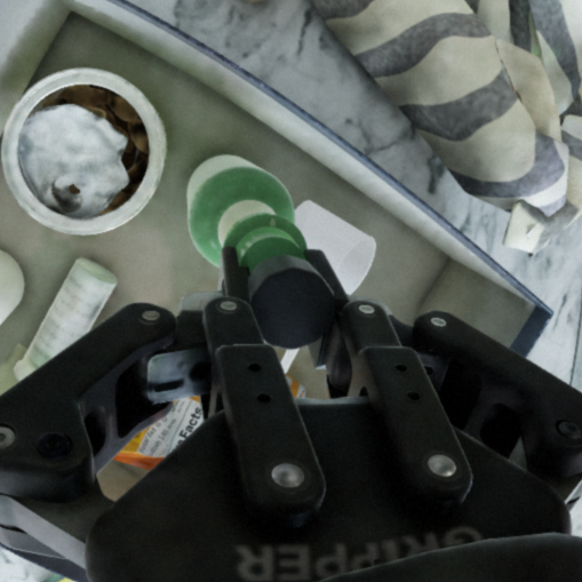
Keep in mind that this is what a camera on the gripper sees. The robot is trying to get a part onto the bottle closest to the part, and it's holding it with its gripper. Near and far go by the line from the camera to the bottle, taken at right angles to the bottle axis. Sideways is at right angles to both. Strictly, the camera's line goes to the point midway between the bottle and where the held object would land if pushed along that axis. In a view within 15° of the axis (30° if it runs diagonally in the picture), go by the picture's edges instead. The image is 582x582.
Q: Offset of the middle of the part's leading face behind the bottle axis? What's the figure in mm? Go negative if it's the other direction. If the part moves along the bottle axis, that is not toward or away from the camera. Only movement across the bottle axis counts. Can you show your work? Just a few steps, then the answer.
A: Leading end at (283, 293), bottle at (273, 270)
Gap along the axis ≈ 6.2 mm
Pushed straight on, it lands at (279, 286)
Its miss has a component of 16.6 px away from the viewer
Scale that way ≈ 3.24 px/mm
Offset = 16.6 / 3.24 = 5.1 mm
Answer: 5.1
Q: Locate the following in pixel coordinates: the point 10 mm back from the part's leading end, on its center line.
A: (289, 305)
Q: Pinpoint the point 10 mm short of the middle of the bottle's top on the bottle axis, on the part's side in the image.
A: (279, 280)
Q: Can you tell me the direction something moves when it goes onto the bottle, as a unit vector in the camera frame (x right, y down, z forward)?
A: [-0.03, -0.23, 0.97]
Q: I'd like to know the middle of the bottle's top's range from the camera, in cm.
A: 15.2 cm
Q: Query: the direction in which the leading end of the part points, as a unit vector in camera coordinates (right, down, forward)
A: [-0.01, -0.24, 0.97]
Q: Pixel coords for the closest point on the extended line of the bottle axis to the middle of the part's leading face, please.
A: (277, 276)
